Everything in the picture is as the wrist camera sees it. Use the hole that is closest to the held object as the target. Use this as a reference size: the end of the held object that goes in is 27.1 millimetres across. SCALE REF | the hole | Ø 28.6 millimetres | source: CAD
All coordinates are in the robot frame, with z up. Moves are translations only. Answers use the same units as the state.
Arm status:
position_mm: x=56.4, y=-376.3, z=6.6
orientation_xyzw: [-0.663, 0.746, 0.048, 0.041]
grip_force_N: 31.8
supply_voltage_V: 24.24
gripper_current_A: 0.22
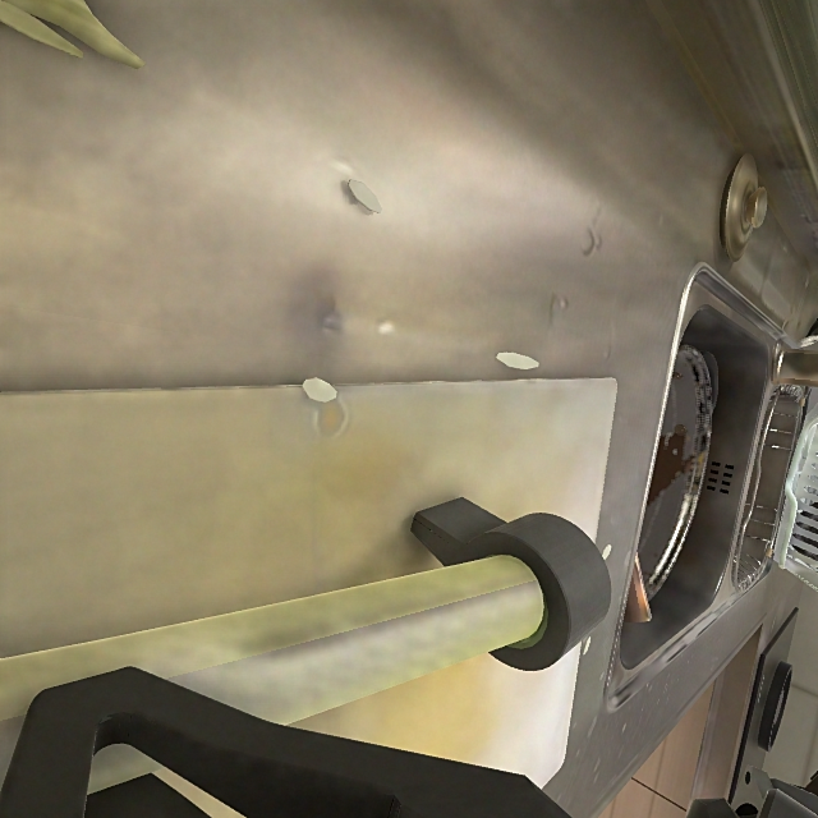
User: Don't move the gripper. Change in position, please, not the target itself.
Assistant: x=0.0, y=0.0, z=0.0
